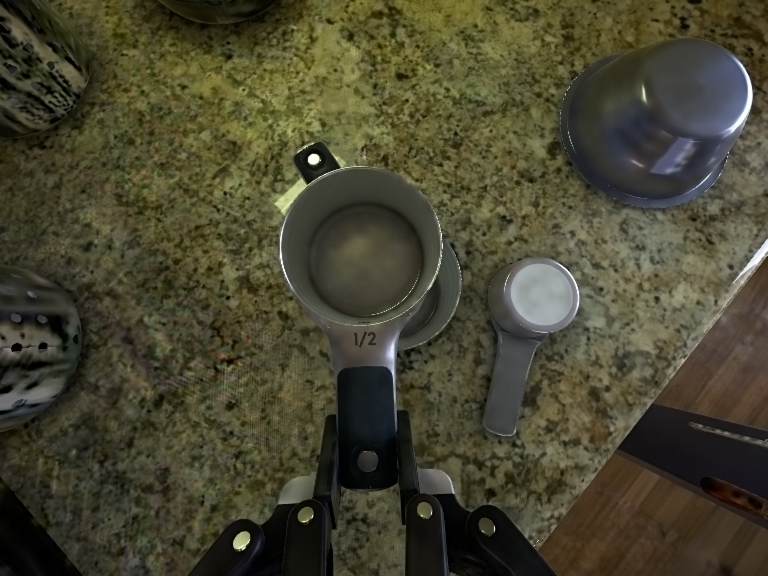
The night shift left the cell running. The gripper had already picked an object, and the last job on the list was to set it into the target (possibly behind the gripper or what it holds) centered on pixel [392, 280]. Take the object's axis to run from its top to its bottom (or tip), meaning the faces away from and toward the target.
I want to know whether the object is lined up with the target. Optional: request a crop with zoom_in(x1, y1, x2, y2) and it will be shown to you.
zoom_in(230, 110, 540, 420)
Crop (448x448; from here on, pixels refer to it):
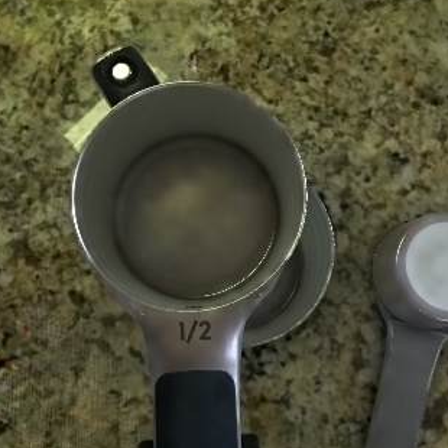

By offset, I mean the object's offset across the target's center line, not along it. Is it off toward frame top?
Yes

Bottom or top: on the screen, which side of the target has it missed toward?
top

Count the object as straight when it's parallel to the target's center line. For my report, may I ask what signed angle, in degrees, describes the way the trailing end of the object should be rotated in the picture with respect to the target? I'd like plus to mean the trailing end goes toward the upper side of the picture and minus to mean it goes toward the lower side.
+3°

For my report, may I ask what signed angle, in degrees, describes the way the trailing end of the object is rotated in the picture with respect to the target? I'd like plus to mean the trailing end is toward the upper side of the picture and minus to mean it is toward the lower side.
-3°

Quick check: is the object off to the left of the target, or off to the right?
It's off to the left.

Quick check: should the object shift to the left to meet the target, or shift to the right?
It should shift to the right.
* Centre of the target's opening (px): [234, 246]
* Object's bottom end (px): [195, 215]
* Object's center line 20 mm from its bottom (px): [191, 204]
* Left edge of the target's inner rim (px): [137, 246]
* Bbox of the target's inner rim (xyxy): [138, 153, 331, 344]
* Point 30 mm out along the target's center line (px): [237, 232]
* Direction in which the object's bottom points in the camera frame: [0.00, 0.10, 1.00]

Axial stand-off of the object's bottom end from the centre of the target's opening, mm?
Unclear from nearly end-on: about 19 to 40 mm. A look from the side would help.
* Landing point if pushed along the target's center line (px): [198, 229]
